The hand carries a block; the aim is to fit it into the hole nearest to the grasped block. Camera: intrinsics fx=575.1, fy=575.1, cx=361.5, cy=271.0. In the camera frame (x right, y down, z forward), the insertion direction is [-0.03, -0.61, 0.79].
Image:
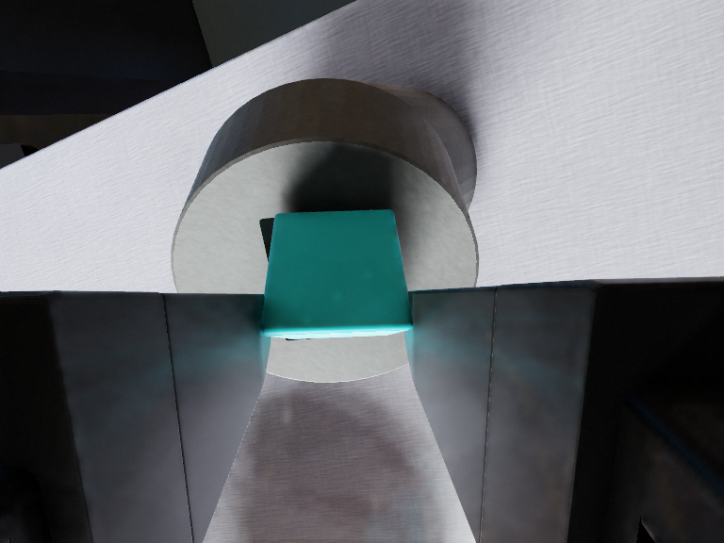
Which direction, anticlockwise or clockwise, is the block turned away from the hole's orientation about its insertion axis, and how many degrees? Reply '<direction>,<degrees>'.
clockwise,4
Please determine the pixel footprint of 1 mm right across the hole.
3.7
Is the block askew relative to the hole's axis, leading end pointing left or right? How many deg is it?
Left, 1°
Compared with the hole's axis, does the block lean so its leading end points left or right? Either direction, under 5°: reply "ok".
ok
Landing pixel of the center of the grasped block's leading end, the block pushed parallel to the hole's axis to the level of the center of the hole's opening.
(337, 269)
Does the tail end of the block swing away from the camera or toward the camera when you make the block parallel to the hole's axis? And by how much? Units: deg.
Toward, 1°
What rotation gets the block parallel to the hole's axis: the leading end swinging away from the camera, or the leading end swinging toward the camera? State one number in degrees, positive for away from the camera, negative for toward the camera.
1
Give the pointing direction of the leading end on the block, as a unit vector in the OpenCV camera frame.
[-0.05, -0.62, 0.79]
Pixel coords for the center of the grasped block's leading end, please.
(337, 276)
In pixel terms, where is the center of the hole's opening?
(326, 280)
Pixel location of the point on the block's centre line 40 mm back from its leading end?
(340, 398)
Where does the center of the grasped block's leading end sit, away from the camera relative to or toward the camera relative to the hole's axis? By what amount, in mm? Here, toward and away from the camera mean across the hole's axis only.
Toward, 4 mm
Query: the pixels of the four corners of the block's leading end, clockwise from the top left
(274, 211), (393, 207), (390, 331), (289, 335)
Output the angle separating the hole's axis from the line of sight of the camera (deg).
38°
